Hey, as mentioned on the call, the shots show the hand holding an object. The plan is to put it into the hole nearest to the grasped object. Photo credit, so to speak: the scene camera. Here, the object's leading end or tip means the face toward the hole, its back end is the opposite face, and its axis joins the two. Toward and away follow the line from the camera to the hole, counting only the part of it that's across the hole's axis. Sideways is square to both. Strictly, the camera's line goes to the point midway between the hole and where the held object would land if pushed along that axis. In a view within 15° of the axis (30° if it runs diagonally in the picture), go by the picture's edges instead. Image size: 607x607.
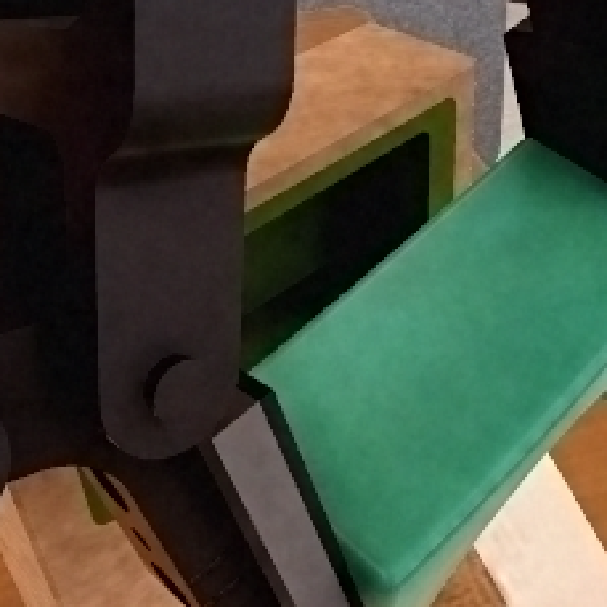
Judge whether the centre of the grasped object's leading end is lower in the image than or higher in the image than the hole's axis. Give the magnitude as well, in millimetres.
Higher, 4.0 mm
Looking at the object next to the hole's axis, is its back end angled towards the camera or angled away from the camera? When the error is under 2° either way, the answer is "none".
Away
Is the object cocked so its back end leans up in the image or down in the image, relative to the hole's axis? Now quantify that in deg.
Down, 5°
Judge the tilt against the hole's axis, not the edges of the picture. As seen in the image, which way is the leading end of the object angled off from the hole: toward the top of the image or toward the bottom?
top
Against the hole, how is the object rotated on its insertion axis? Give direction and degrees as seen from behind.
Anticlockwise 9°
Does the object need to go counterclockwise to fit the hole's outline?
No
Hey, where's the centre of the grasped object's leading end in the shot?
(376, 326)
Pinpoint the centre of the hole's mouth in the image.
(288, 305)
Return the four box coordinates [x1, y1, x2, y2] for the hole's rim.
[87, 126, 430, 492]
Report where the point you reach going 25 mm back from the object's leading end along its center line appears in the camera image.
(525, 440)
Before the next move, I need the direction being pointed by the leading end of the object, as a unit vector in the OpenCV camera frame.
[-0.64, -0.50, 0.59]
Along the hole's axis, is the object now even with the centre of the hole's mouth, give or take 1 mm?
No
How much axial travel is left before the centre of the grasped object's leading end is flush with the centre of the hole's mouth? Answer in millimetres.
14.8 mm
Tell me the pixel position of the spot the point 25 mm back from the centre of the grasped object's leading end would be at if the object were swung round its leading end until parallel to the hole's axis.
(529, 420)
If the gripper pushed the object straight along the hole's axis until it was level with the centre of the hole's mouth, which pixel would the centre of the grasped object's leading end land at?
(299, 278)
